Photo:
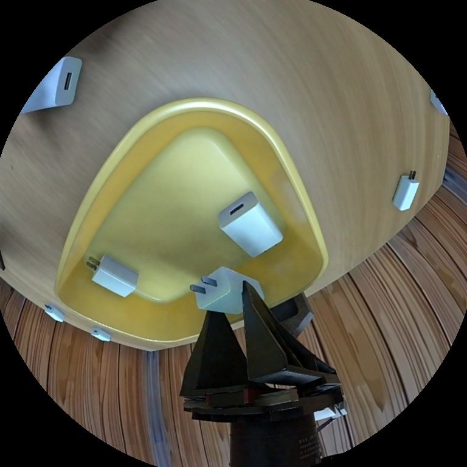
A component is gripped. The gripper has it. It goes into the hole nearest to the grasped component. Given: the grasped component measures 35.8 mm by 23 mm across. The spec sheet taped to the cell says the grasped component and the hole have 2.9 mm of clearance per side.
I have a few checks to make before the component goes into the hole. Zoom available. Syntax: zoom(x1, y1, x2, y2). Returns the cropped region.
zoom(150, 210, 330, 390)
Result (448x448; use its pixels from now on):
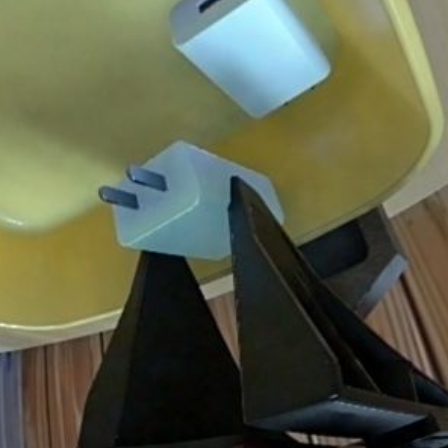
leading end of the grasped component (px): [239, 218]
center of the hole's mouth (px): [319, 249]
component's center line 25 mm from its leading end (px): [198, 208]
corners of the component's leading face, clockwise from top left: [198, 213], [266, 171], [288, 223], [213, 263]
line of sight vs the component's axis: 36°
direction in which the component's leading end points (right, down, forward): [0.62, 0.42, 0.66]
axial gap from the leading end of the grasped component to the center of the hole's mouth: 44.9 mm
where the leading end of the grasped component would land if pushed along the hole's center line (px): [289, 243]
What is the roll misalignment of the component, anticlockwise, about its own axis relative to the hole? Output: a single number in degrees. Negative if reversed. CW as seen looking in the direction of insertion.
2
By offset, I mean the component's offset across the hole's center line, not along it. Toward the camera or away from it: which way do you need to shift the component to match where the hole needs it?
Toward
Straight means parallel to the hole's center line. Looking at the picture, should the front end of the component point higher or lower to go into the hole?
lower
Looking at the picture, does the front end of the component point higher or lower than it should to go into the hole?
higher
